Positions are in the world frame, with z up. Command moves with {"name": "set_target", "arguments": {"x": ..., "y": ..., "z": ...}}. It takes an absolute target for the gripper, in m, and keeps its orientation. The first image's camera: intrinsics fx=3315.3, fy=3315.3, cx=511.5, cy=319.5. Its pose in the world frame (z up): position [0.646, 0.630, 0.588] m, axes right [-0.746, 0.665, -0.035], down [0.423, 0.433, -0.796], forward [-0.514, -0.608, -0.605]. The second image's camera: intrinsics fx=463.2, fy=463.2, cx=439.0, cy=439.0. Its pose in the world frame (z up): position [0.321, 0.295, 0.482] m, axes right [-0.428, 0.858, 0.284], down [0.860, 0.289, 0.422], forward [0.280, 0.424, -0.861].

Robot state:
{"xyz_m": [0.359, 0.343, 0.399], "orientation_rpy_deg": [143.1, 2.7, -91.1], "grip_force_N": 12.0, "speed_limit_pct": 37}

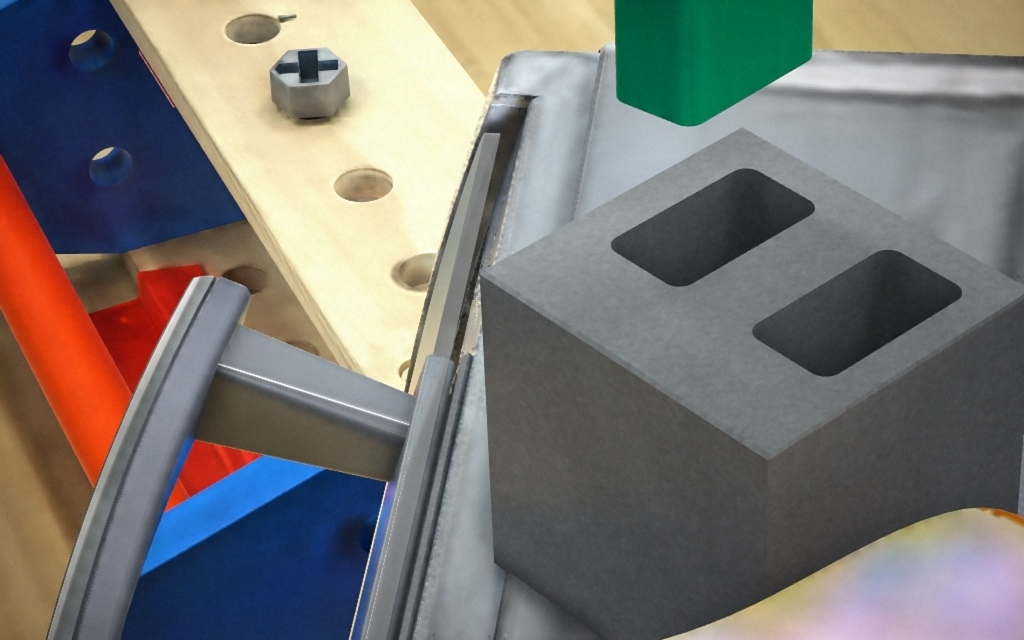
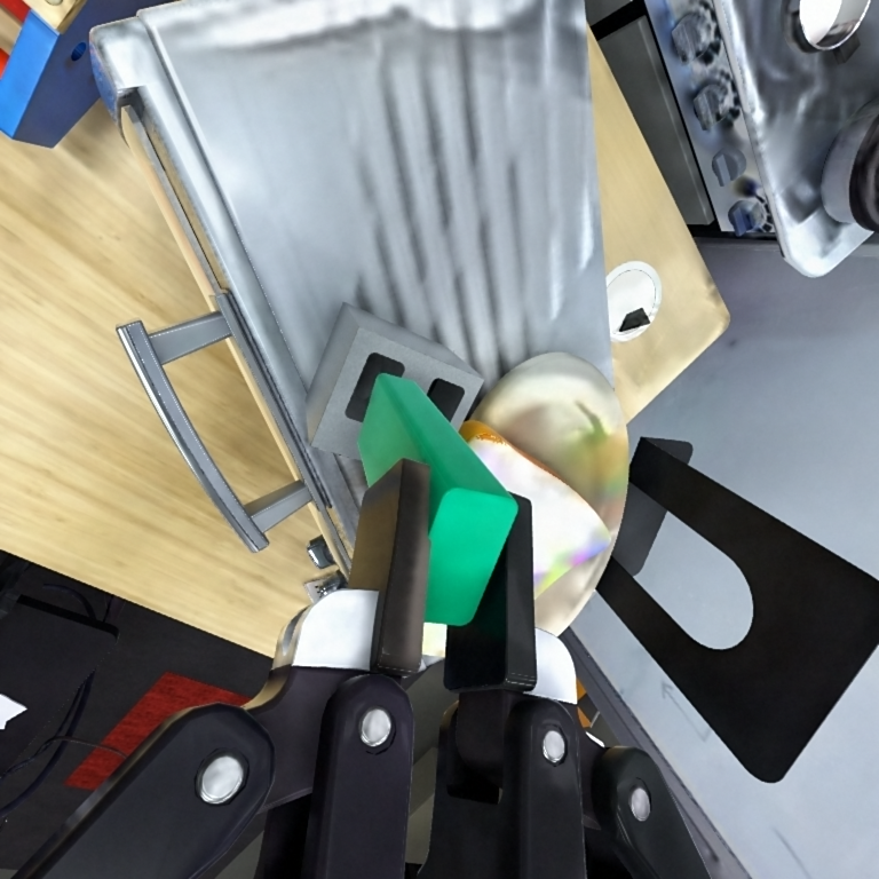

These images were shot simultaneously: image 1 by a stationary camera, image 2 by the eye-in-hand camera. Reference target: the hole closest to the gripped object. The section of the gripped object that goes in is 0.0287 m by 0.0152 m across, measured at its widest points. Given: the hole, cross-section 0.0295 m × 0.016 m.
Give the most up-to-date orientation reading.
[143.1, 2.7, -91.1]
